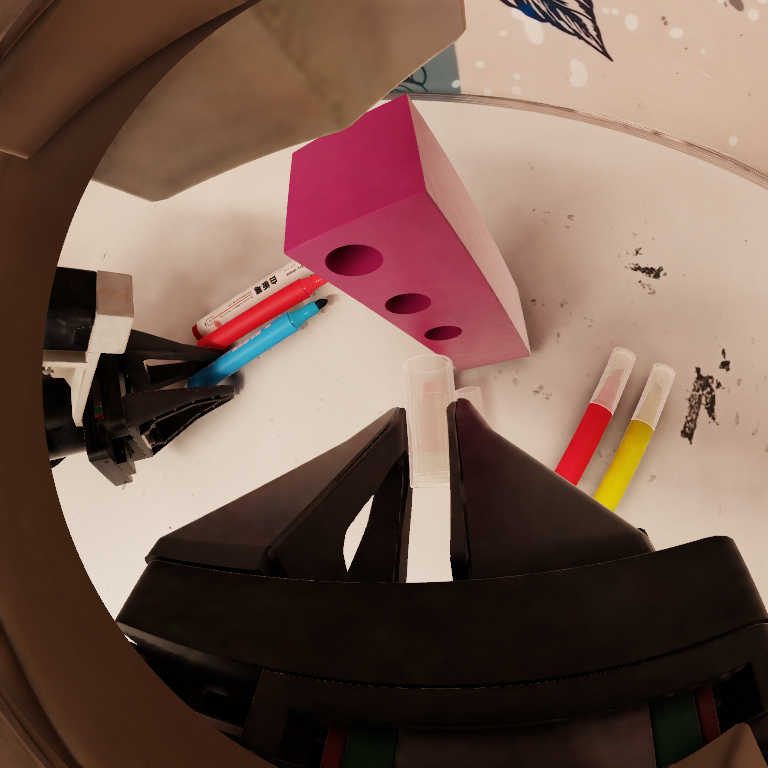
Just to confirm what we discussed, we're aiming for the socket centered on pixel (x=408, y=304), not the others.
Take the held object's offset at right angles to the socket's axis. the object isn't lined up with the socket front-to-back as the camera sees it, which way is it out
forward, toward the camera

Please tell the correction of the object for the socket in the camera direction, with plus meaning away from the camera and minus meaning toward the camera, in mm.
+11.4 mm

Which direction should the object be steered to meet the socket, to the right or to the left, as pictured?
It should be steered to the left.

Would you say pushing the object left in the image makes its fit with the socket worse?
No

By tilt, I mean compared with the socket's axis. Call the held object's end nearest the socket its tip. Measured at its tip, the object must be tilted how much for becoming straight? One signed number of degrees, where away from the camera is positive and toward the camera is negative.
-5°

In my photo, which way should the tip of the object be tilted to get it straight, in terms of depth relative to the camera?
Toward the camera

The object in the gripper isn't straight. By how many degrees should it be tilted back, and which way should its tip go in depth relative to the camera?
5°, tip toward the camera
